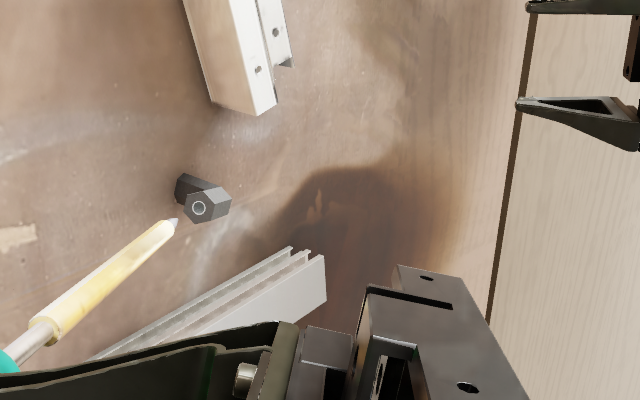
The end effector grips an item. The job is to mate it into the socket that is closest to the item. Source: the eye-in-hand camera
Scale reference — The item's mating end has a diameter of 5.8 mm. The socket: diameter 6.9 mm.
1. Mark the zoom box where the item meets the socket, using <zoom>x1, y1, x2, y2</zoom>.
<zoom>120, 180, 230, 290</zoom>
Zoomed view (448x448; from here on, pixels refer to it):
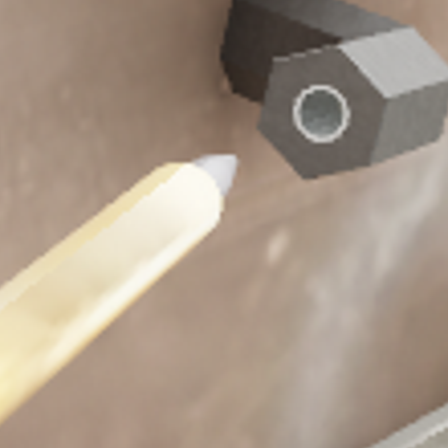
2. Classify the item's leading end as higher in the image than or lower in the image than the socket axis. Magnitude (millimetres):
2.5 mm lower
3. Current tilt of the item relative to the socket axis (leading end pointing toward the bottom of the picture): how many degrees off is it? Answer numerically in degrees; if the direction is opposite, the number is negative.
-6
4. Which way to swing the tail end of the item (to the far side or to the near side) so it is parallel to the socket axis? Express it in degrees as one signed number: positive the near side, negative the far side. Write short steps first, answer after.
If it were straight, the item would be seen about 24° from end-on
It's seen about 16° from end-on
Its tail end leans 24 - 16 = 8° to the near side, so its leading end points to the far side
=> -8
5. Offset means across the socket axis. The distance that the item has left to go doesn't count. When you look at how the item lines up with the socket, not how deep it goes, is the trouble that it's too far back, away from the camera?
No
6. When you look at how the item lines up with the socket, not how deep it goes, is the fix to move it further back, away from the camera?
Yes
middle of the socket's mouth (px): x=321, y=113
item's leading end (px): x=229, y=162
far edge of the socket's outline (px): x=299, y=120
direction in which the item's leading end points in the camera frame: [0.01, -0.16, 0.99]
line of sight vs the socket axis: 22 deg
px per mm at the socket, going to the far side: 6.7
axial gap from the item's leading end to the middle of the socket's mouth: 37.2 mm
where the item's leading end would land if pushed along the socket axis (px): x=334, y=127
